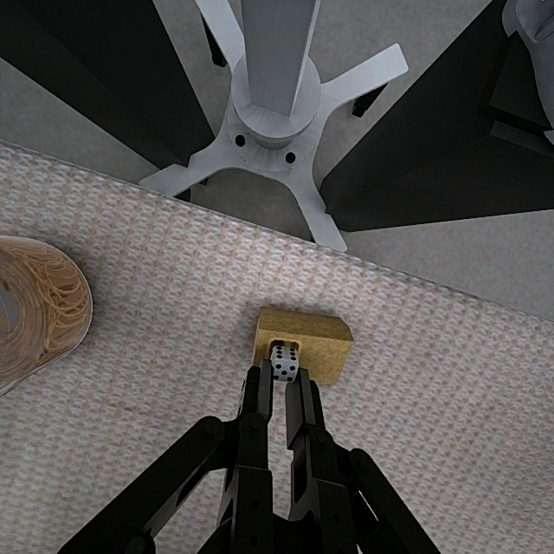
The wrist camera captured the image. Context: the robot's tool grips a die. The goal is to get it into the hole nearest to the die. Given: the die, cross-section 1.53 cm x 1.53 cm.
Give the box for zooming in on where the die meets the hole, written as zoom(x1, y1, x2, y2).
zoom(220, 310, 320, 410)
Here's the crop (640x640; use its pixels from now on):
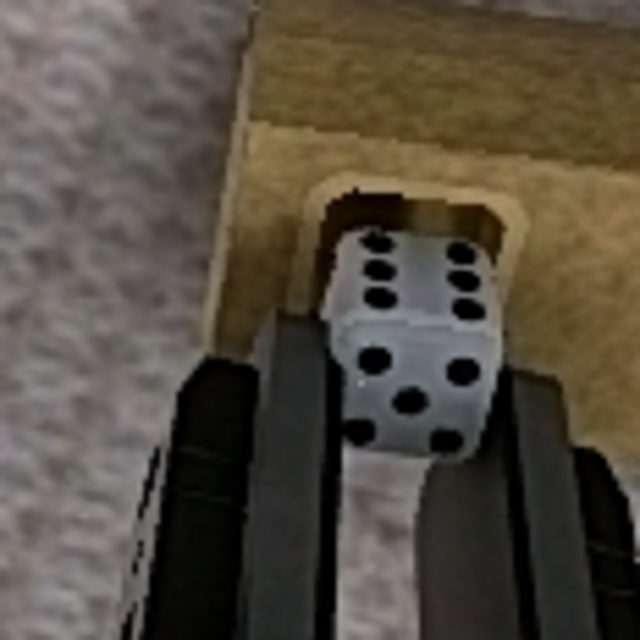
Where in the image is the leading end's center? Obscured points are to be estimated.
(403, 289)
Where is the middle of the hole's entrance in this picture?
(404, 264)
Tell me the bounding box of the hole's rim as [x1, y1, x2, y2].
[302, 186, 511, 338]
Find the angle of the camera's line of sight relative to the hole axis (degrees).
45
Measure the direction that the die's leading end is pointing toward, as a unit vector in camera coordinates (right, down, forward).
[-0.02, -0.38, 0.93]
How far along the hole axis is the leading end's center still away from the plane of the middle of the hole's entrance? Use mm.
3.1 mm
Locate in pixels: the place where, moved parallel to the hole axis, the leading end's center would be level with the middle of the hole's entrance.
(402, 265)
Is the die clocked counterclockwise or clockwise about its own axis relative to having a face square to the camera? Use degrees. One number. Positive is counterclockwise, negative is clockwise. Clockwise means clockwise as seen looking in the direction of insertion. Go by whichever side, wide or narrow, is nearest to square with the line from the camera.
-13
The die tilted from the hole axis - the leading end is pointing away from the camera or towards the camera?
away
